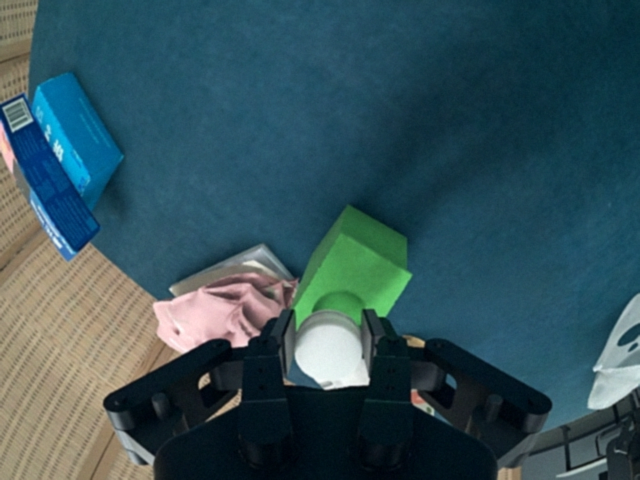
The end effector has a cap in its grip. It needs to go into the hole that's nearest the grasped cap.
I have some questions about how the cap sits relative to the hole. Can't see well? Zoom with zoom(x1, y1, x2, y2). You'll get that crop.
zoom(250, 220, 410, 380)
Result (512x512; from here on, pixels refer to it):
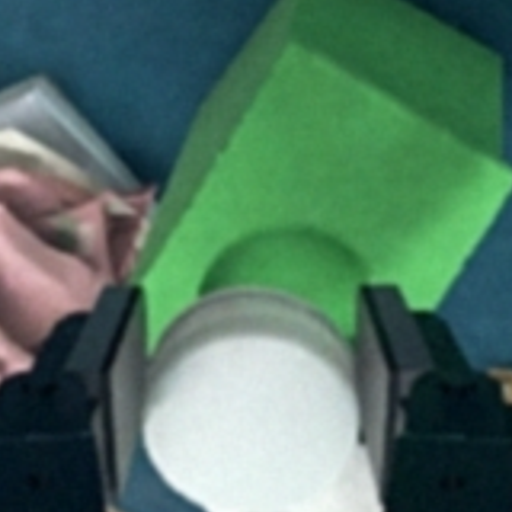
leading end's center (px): [251, 381]
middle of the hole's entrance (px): [287, 309]
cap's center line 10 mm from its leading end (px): [251, 406]
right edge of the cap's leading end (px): [355, 374]
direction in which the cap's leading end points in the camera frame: [0.03, -0.09, 1.00]
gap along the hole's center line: 31 mm
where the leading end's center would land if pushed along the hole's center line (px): [251, 318]

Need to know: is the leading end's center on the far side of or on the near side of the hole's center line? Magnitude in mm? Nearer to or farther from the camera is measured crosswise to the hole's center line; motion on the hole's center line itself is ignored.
1 mm to the far side

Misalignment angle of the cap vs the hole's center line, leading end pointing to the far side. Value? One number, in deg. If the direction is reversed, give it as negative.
0
